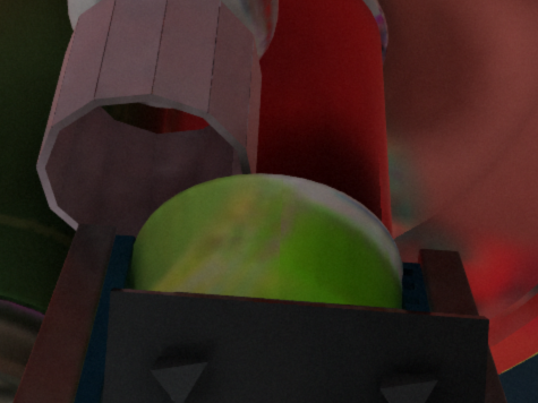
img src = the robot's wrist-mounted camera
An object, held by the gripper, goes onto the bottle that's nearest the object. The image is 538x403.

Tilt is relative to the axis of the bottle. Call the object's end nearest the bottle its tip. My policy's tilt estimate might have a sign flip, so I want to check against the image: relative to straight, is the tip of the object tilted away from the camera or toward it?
The tip is tilted toward the camera.

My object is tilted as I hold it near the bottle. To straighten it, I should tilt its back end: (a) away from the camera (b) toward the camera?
b

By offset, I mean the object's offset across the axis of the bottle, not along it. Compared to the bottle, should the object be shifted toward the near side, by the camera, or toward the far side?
Toward the near side, 2.3 mm.

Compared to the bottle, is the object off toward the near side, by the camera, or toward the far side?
Toward the far side, 2.3 mm.

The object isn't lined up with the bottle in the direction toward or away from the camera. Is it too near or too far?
Too far

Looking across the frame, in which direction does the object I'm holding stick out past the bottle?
To the right.

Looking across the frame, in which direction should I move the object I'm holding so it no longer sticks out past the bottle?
To the left.

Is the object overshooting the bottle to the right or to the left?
right
